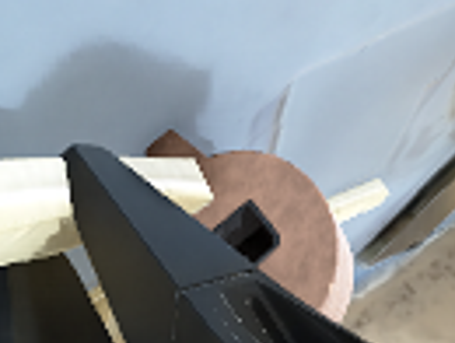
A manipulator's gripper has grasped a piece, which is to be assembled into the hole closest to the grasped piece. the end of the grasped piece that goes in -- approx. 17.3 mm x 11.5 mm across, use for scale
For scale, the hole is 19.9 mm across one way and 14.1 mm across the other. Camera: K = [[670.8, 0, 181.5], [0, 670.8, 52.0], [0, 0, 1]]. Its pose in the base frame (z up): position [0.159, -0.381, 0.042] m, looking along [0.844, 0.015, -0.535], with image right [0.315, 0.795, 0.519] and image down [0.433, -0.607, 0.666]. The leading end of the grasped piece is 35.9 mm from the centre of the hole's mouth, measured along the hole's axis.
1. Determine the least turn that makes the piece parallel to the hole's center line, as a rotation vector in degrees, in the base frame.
[0, -10, -16]
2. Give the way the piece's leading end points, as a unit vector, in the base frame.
[0.95, 0.27, -0.17]
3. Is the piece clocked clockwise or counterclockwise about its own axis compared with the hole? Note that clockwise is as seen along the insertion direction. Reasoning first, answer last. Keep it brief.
Across its leading end, its midline runs from (170, 173) to (192, 215)
Matched to the hole, that would run from (167, 176) to (195, 212)
So it's rolled about 11° clockwise
So: Clockwise
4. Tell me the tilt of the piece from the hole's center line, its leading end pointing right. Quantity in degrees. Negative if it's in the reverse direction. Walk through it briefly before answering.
Leading end at (181, 194)
50 mm back along its center line: (61, 212)
If it were straight, that would be at (94, 124)
The difference has a component of 33.9 px left
At about 5.09 px/mm, that's 33.9 / 5.09 = 6.7 mm
Its rear end leans asin(6.7 / 50) = 8° that way, so its leading end points right
So: 8
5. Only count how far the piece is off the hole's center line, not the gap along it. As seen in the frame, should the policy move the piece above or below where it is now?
Below
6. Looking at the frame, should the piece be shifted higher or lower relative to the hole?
Lower
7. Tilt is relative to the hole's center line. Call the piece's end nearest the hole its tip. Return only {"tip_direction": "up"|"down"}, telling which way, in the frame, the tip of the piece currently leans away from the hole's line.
{"tip_direction": "up"}
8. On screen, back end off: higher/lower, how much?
Lower, 17°
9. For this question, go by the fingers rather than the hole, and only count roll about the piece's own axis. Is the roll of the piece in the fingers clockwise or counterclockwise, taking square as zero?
Clockwise
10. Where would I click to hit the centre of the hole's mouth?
(236, 245)
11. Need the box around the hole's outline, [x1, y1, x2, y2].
[198, 205, 273, 286]
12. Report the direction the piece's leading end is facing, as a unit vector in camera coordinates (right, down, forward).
[0.42, 0.13, 0.90]
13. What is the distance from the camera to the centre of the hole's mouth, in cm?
19.8 cm
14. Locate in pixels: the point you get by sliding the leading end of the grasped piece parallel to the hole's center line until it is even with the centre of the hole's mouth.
(220, 226)
